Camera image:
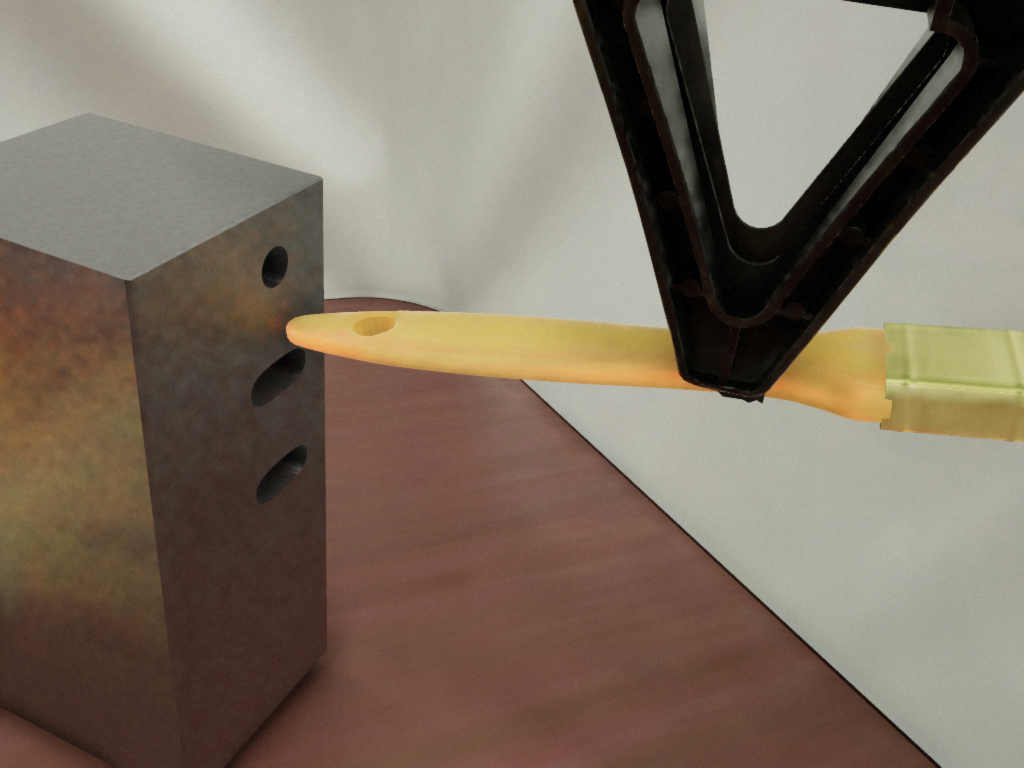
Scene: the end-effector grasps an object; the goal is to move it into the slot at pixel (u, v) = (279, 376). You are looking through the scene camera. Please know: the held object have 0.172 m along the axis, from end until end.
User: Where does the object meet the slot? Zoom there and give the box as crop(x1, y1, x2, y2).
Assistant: crop(180, 110, 630, 560)
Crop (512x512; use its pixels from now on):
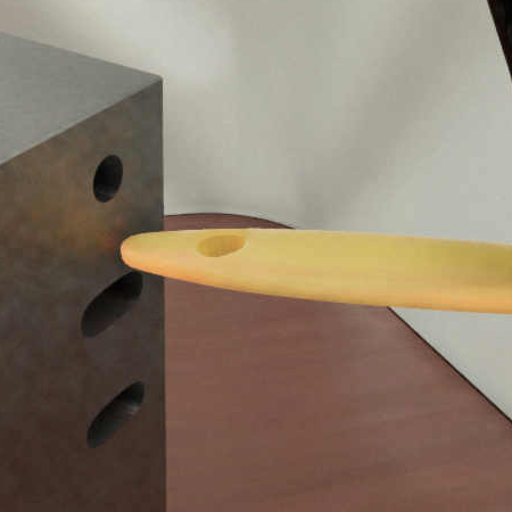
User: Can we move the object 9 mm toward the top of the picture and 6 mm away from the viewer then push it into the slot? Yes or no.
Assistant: No. That move goes the wrong way. Tilt the object's back end 12.9 degrees toward the bottom of the picture and 2.0 degrees toward the viewer, pivoting on its leading end. Move the object 9 mm toward the bottom of the picture and 6 mm away from the viewer. Then guide it straight in.
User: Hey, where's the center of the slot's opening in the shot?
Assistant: (112, 303)
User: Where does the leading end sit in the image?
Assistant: (123, 249)
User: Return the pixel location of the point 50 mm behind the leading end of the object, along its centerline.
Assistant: (424, 272)
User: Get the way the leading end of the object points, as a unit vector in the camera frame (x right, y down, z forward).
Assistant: [-0.96, -0.08, 0.27]
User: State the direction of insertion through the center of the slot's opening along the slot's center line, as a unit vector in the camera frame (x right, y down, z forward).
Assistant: [-0.90, -0.30, 0.32]
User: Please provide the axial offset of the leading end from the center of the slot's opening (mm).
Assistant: 2 mm
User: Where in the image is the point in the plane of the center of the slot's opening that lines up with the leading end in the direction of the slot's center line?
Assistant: (114, 246)
